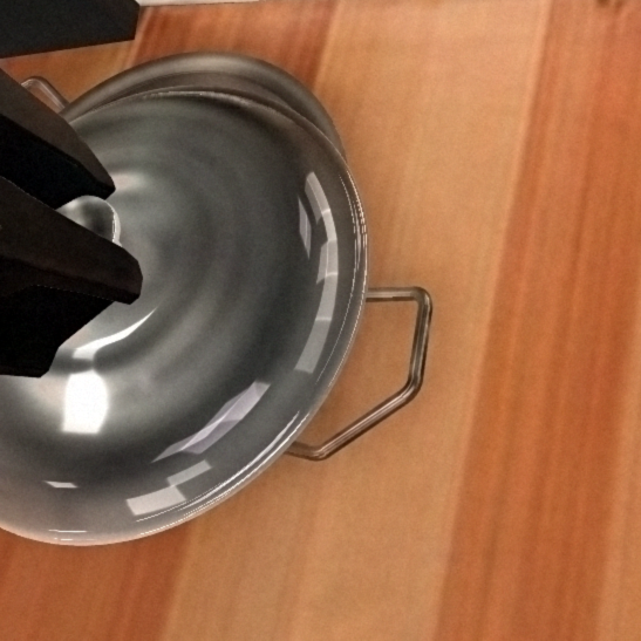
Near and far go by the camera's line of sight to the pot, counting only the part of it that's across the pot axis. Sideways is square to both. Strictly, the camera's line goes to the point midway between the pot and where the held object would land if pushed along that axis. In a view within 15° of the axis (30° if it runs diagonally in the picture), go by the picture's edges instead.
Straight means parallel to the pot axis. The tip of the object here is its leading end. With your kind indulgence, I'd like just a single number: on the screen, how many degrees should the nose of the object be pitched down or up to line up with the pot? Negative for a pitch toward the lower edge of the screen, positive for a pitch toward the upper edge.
+5.6°

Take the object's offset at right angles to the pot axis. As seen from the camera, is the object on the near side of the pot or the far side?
near

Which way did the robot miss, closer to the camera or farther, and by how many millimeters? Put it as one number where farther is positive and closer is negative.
-17.5 mm

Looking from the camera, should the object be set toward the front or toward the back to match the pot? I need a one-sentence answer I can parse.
It should be set toward the back.

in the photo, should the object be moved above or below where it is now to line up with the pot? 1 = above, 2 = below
1

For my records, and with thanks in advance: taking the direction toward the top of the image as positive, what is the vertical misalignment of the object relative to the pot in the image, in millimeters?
-8.2 mm

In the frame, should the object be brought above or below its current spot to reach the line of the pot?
Above

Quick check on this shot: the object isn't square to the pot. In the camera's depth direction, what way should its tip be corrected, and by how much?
Toward the camera, 3.2°

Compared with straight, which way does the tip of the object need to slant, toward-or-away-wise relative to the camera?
Toward the camera
